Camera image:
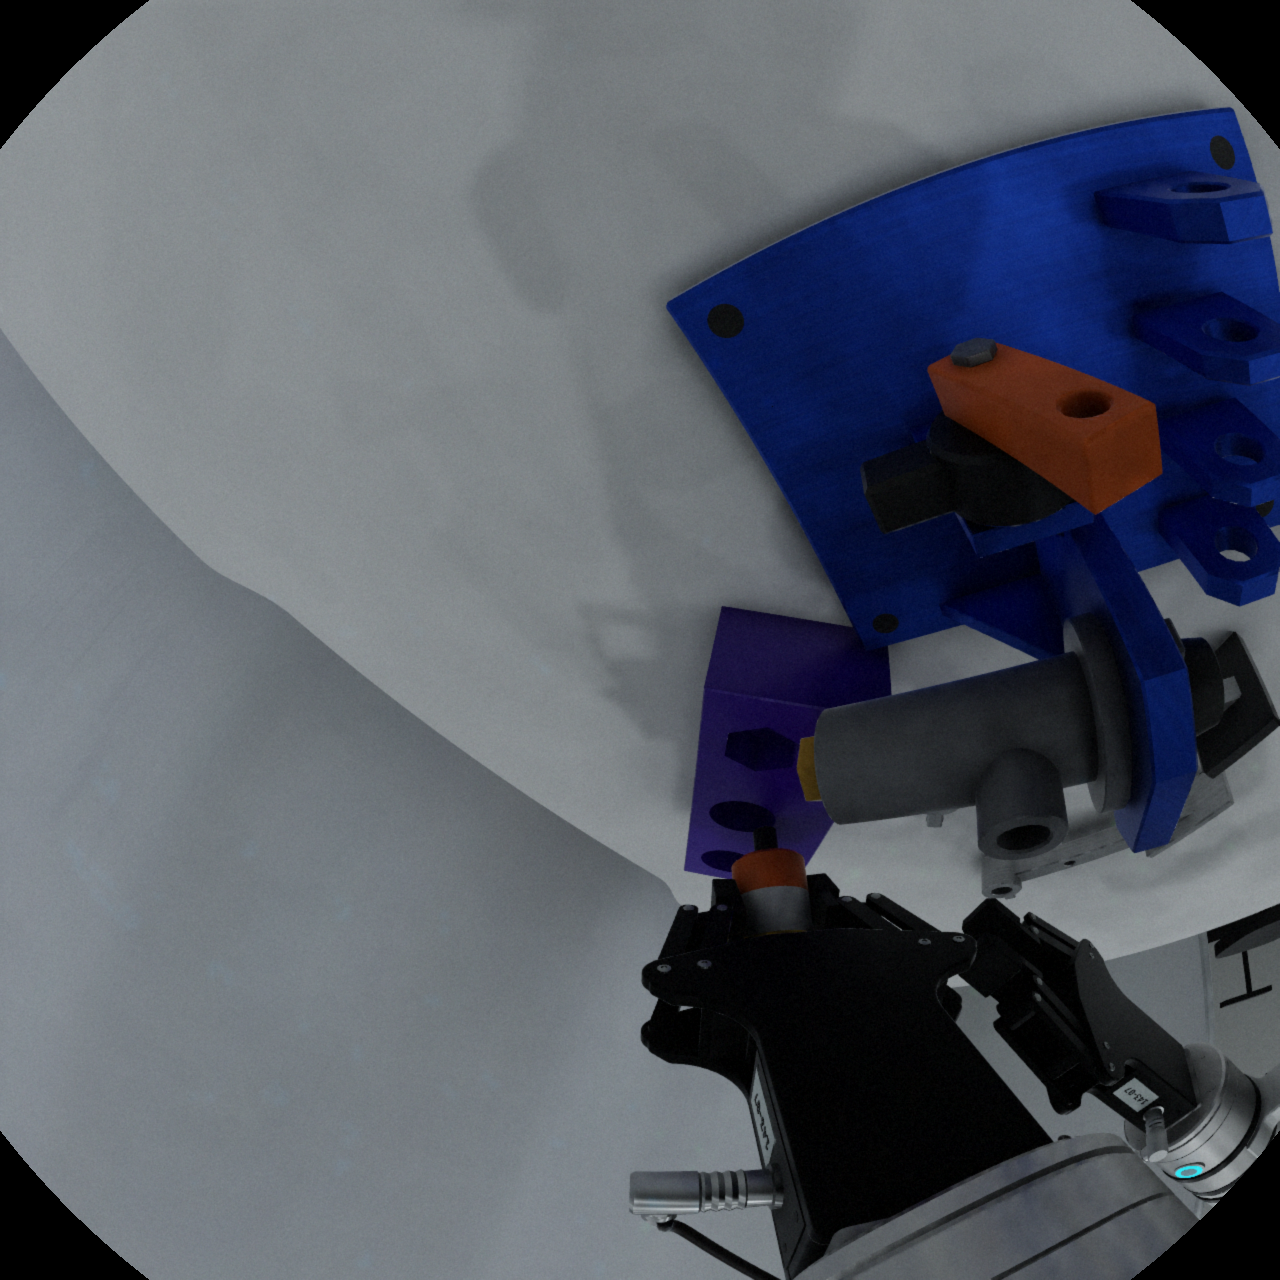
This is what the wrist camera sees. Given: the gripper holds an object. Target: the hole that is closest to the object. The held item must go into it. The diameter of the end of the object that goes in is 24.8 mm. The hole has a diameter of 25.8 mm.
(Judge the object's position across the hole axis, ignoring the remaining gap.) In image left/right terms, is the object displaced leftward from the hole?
No
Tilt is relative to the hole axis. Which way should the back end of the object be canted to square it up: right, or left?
It should be canted left.
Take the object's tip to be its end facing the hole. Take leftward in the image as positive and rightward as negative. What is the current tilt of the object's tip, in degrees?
13°
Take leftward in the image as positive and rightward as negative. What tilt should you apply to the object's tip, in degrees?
-13°
